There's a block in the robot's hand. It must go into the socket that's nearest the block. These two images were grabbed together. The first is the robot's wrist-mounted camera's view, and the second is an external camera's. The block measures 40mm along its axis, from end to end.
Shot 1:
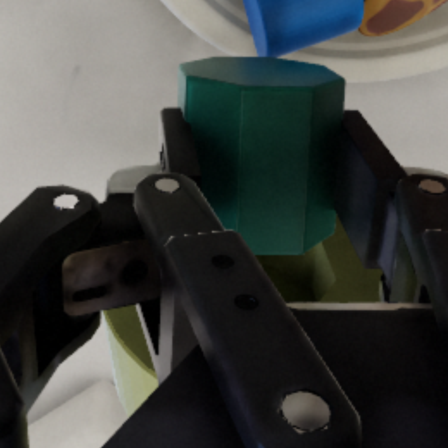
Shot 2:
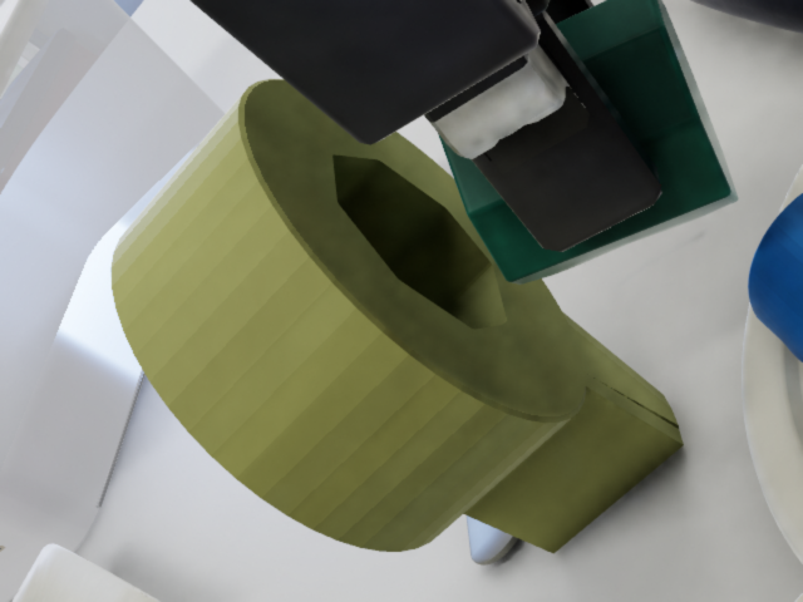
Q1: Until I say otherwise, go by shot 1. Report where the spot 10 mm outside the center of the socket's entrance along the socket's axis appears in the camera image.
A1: (250, 236)
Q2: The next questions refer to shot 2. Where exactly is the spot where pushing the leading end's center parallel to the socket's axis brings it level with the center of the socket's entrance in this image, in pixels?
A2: (425, 242)
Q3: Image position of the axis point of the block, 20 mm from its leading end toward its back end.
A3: (586, 142)
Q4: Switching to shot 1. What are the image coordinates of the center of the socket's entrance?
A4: (249, 262)
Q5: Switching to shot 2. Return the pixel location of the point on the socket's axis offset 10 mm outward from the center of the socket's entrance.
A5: (461, 202)
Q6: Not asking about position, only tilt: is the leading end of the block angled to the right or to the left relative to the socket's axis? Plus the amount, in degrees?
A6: left, 22°
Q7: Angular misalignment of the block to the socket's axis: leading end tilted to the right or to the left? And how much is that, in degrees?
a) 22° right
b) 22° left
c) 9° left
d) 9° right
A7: b
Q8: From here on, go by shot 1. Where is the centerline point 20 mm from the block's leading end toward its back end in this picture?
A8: (255, 148)
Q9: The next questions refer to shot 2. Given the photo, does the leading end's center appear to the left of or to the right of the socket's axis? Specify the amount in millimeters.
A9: right, 0.5 mm
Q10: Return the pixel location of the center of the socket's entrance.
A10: (423, 240)
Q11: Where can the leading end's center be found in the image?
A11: (480, 187)
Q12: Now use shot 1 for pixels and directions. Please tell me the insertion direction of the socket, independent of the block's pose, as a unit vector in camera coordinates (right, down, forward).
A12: [0.08, 0.82, 0.57]
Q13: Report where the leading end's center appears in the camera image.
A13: (251, 222)
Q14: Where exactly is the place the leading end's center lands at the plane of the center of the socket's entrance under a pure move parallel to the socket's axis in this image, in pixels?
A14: (251, 260)
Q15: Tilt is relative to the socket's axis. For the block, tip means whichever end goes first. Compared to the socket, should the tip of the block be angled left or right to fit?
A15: Right.
